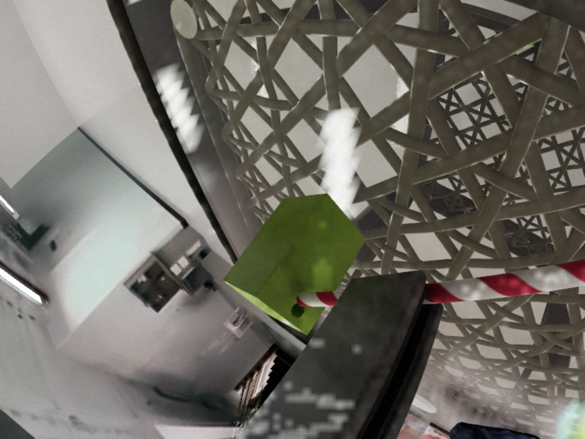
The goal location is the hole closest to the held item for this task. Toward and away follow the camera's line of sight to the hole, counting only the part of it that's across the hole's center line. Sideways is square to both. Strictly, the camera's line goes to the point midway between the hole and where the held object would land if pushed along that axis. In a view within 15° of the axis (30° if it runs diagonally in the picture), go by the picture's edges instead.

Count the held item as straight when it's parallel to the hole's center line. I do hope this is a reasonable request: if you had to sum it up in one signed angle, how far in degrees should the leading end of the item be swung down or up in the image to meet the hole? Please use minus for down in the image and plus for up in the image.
+13°
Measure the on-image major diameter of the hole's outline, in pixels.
16 px
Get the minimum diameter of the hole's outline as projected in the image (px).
13 px
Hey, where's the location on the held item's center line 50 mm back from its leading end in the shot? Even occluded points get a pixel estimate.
(390, 296)
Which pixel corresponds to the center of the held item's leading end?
(302, 299)
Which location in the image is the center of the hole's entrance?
(297, 310)
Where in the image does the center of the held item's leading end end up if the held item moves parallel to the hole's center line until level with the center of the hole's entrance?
(300, 298)
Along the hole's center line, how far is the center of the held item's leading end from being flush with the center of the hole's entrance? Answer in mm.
1.7 mm
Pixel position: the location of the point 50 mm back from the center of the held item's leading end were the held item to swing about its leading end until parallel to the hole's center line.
(384, 327)
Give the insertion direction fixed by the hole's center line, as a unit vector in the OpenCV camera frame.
[-0.54, 0.00, 0.84]
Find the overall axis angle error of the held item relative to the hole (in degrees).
13 deg
